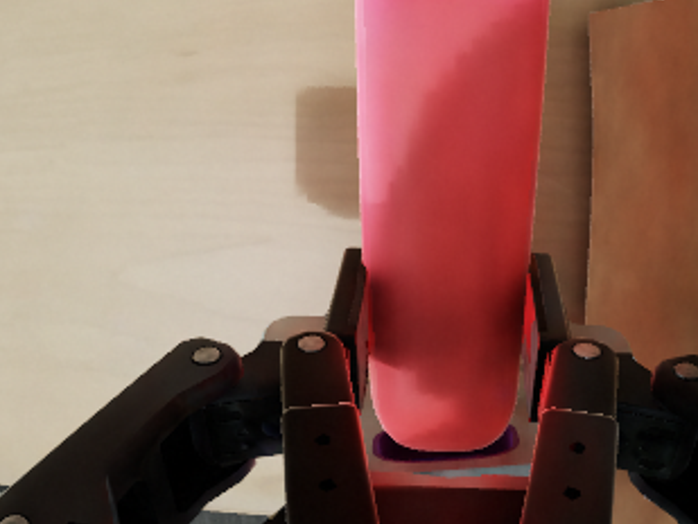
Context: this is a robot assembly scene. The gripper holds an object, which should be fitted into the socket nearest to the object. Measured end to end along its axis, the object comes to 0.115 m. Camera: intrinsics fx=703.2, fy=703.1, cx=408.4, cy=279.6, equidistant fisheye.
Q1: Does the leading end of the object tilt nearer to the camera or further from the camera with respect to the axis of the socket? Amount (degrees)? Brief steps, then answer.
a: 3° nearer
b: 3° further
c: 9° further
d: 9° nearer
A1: Leading end at x=444, y=441
50 mm back along its center line: x=450, y=255
If it were straight, that would be at x=432, y=253
The difference has a component of 2.6 px nearer to the camera
At about 1.13 px/mm, that's 2.6 / 1.13 = 2.3 mm
Its back end leans asin(2.3 / 50) = 3° that way, so its leading end points further from the camera
So: b
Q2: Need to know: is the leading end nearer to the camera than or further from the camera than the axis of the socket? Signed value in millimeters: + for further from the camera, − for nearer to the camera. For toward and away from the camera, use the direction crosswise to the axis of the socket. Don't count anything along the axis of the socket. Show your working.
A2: Leading end at x=444, y=441, socket at x=445, y=440
Gap along the axis ≈ 3.6 mm
Pushed straight in, it lands at x=445, y=453
Its miss has a component of 12.6 px nearer to the camera
Scale that way ≈ 1.92 px/mm
Offset = 12.6 / 1.92 = 6.6 mm
So: -6.6
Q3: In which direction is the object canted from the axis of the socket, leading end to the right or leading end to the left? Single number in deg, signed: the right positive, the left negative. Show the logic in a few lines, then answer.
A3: Leading end at x=444, y=441
50 mm back along its center line: x=450, y=255
If it were straight, that would be at x=432, y=253
The difference has a component of 17.4 px to the right
At about 4.35 px/mm, that's 17.4 / 4.35 = 4.0 mm
Its back end leans asin(4.0 / 50) = 5° that way, so its leading end points to the left
So: -5
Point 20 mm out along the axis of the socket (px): x=441, y=373
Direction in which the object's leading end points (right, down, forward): [-0.01, 0.94, 0.34]
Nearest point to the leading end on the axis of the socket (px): x=444, y=429
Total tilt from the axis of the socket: 5°
